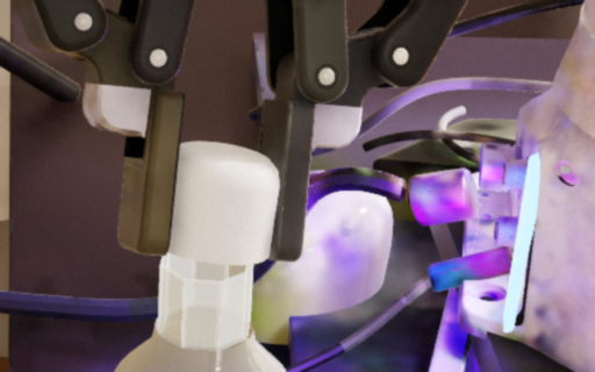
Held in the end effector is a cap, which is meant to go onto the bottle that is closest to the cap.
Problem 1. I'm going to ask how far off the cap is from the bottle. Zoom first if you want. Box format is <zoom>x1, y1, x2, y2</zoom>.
<zoom>60, 130, 270, 340</zoom>
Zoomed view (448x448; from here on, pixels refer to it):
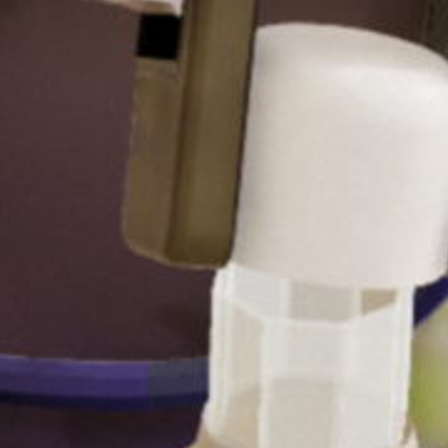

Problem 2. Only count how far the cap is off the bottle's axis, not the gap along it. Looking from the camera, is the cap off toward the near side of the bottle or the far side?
Near side

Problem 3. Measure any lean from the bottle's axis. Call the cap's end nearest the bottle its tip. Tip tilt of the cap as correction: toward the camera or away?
As correction, the tip should be tilted 12° away from the camera.
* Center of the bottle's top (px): (314, 279)
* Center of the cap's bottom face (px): (318, 248)
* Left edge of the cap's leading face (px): (189, 229)
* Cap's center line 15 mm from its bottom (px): (340, 118)
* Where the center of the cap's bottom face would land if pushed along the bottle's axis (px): (317, 287)
